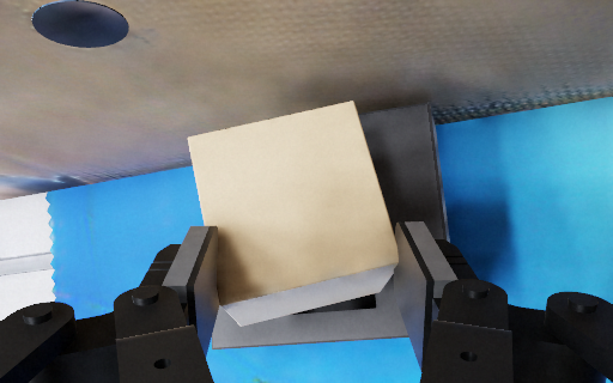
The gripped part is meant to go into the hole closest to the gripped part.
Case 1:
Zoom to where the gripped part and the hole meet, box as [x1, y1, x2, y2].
[180, 53, 510, 383]
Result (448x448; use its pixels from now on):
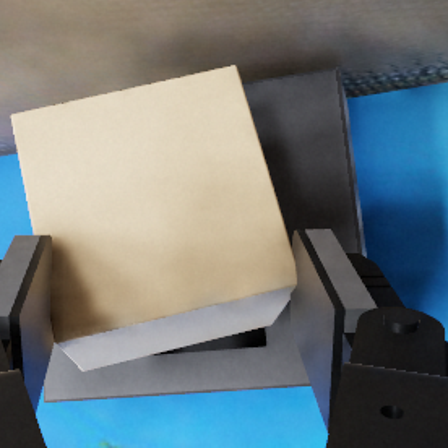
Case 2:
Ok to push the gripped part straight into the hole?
No. Tilt the gripped part's rear end 13.1 degrees toward the bottom of the picture and 12.2 degrees further from the camera, pivoting on its leading end. Twist it 10.5 degrees clockwise, as seen from its rear end. Then slide it straight in.
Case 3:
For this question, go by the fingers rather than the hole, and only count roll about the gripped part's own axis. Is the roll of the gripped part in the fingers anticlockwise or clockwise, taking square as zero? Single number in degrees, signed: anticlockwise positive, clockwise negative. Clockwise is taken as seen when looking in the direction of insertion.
12.6
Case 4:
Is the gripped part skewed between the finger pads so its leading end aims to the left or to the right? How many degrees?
Right, 0.5 degrees
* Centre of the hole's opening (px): (166, 259)
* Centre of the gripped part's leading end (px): (155, 255)
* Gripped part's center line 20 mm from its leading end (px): (154, 234)
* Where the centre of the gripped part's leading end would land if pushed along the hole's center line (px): (166, 259)
